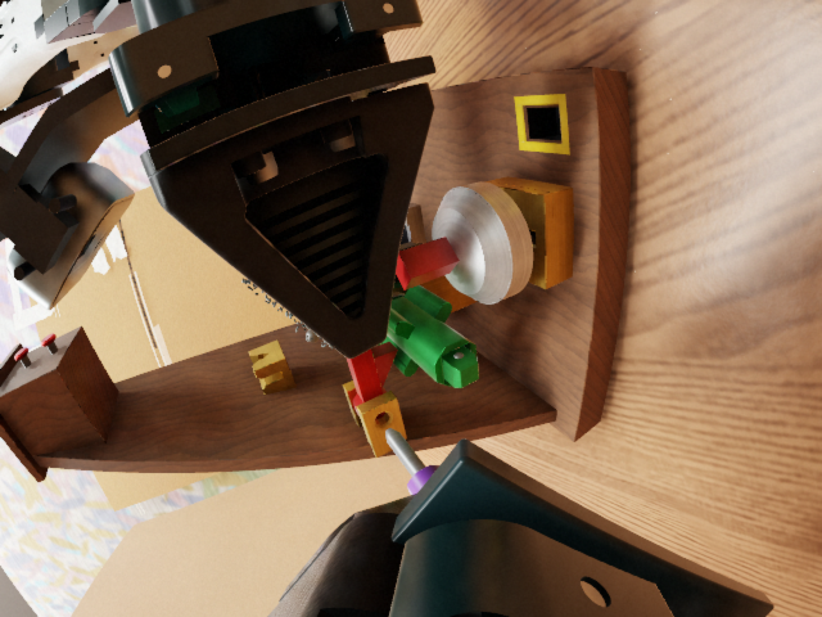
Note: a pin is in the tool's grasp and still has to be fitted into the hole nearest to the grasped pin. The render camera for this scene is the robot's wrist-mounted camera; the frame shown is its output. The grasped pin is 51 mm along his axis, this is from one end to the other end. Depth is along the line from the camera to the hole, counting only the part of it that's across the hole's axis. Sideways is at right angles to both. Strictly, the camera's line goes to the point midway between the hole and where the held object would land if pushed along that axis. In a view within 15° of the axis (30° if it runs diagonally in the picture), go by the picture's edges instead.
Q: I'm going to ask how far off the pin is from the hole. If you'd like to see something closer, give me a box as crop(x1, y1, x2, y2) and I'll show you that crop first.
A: crop(330, 350, 460, 480)
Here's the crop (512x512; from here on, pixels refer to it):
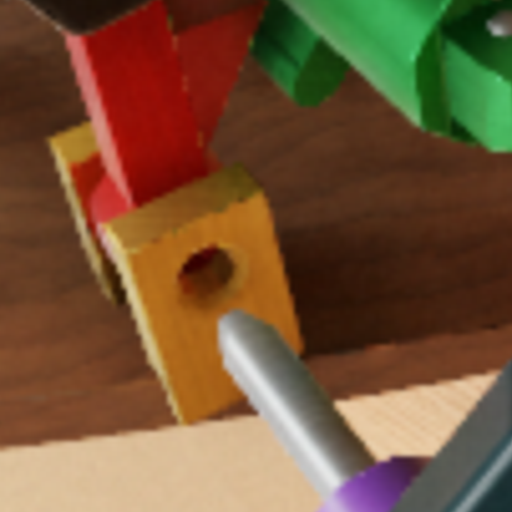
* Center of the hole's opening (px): (211, 276)
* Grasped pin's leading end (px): (230, 319)
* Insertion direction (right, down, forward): [-0.48, -0.35, 0.81]
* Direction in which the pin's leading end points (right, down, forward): [-0.51, -0.45, 0.73]
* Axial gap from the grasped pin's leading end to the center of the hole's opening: 11.9 mm
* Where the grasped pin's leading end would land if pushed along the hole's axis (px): (179, 249)
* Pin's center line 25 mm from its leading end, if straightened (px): (360, 490)
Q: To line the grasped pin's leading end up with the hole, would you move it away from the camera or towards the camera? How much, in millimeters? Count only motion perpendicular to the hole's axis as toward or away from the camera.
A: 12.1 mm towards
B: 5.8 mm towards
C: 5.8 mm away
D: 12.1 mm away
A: C
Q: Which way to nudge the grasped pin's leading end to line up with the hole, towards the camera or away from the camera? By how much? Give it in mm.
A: Away, 5.8 mm
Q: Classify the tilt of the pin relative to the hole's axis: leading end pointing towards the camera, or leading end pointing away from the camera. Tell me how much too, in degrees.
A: Towards, 7.2°
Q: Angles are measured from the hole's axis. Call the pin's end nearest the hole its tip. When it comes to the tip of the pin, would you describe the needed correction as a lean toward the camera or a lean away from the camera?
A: Away
